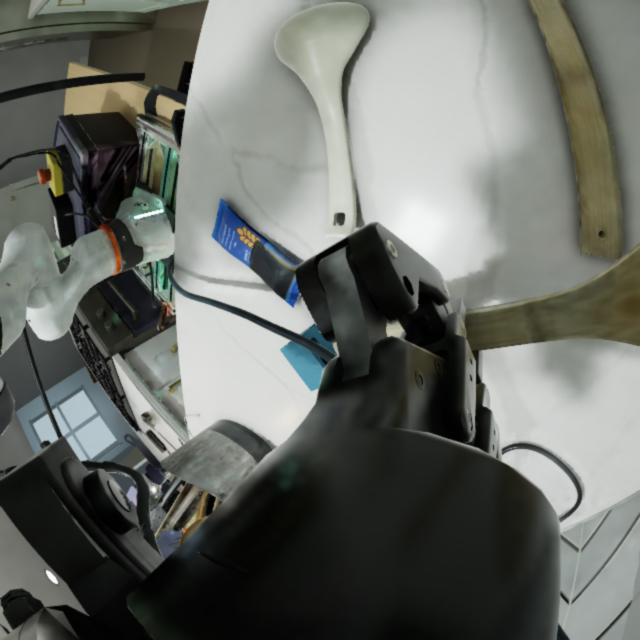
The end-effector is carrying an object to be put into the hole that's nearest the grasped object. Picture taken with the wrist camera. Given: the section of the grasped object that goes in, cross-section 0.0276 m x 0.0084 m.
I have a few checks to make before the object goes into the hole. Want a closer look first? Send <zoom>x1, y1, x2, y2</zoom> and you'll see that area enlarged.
<zoom>280, 330, 380, 430</zoom>
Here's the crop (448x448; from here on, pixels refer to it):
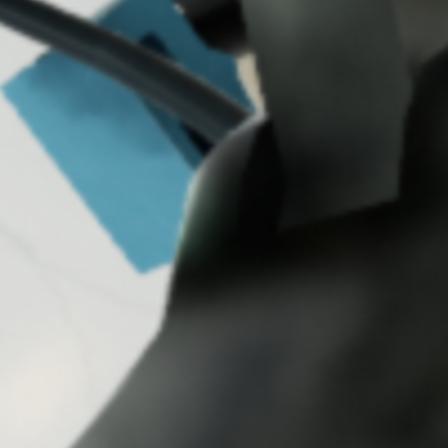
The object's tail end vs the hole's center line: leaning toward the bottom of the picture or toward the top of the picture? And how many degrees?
Down, 13 degrees
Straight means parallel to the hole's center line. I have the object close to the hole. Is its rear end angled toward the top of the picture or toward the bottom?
Bottom
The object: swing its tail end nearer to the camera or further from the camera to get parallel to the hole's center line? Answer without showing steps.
Further
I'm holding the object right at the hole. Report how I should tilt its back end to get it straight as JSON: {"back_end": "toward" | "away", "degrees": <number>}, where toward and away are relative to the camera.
{"back_end": "away", "degrees": 12}
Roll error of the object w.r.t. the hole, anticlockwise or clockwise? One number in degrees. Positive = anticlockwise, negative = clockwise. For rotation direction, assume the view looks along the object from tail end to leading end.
-3
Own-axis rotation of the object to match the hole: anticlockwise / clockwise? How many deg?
Anticlockwise, 3 degrees
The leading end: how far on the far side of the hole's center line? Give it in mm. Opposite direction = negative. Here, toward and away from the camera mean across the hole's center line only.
-3
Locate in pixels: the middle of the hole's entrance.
(181, 97)
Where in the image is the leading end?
(258, 81)
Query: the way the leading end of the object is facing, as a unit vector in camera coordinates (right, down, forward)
[-0.53, 0.13, 0.84]
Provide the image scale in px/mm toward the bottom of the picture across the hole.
5.0
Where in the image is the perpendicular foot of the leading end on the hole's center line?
(258, 55)
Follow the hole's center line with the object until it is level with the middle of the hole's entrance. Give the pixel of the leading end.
(181, 122)
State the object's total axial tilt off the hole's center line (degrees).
17 degrees
